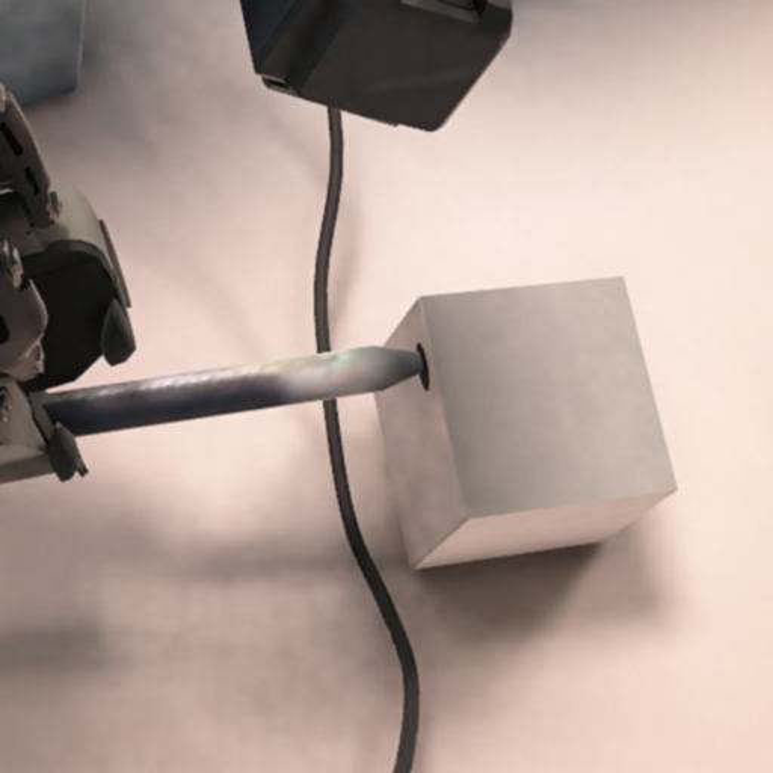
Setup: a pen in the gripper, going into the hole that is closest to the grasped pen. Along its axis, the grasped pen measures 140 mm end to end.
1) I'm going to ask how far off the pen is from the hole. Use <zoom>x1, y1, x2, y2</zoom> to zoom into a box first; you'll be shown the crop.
<zoom>260, 220, 490, 450</zoom>
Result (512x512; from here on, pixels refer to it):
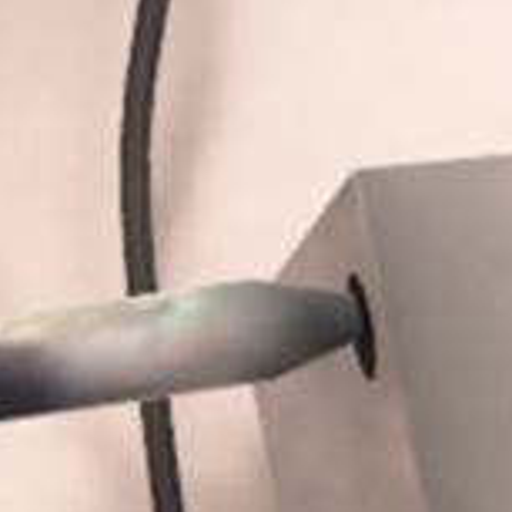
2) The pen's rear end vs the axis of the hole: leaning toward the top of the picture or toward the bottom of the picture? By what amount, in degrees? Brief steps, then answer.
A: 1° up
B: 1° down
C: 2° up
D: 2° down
Leading end at (357,315)
30 mm back along its center line: (73,359)
If it were straight, that would be at (79,346)
The difference has a component of 11.6 px toward the bottom of the picture
At about 9.87 px/mm, that's 11.6 / 9.87 = 1.2 mm
Its rear end leans asin(1.2 / 30) = 2° that way, so its leading end points toward the top of the picture
=> D
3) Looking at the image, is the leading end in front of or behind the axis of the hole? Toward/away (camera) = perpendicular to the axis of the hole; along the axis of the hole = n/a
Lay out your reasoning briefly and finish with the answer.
Leading end at (357,315), hole at (361,326)
Gap along the axis ≈ 2.5 mm
Pushed straight in, it lands at (380,313)
Its miss has a component of 19.9 px toward the viewer
Scale that way ≈ 3.13 px/mm
Offset = 19.9 / 3.13 = 6.4 mm
=> in front
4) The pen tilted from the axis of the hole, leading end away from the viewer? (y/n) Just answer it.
no
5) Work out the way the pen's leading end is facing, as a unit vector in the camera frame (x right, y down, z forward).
[0.97, -0.15, 0.18]
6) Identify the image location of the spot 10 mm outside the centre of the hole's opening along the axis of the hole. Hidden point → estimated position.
(271,336)
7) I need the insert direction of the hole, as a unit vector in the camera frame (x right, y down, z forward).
[0.95, -0.11, 0.31]
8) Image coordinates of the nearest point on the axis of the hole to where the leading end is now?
(339,329)
